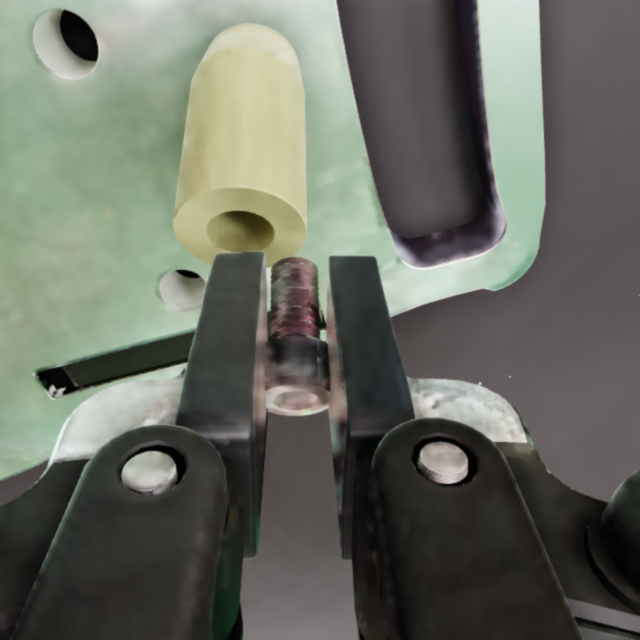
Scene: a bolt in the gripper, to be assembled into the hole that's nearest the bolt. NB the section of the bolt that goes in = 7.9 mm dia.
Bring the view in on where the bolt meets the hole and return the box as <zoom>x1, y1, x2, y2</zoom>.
<zoom>70, 140, 420, 490</zoom>
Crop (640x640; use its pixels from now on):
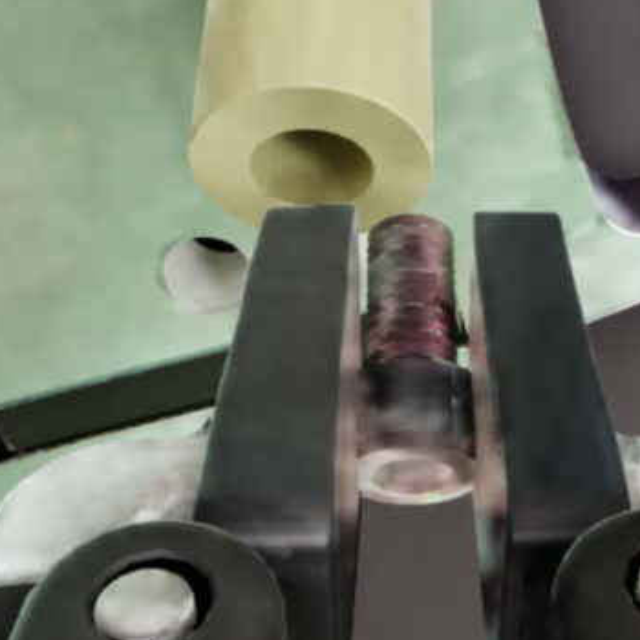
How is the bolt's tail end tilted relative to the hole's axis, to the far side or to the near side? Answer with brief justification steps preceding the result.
Leading end at (410, 240)
20 mm back along its center line: (412, 437)
If it were straight, that would be at (411, 441)
The difference has a component of 4.0 px to the near side
At about 4.98 px/mm, that's 4.0 / 4.98 = 0.8 mm
Its tail end leans asin(0.8 / 20) = 2° that way, so its leading end points to the far side
Answer: Near side
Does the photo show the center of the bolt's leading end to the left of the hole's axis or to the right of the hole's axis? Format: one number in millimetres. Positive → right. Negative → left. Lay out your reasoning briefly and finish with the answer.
Leading end at (410, 240), hole at (312, 170)
Gap along the axis ≈ 8.0 mm
Pushed straight in, it lands at (410, 171)
Its miss has a component of 97.9 px right
Scale that way ≈ 10.52 px/mm
Offset = 97.9 / 10.52 = 9.3 mm
Answer: +9.3
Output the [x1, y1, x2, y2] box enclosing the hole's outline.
[249, 129, 374, 207]
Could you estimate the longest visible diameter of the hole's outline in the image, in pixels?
125 px
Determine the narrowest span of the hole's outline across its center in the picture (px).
77 px
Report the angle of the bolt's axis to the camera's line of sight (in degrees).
53 deg
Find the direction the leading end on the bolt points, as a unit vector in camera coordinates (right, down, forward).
[-0.03, -0.85, 0.53]
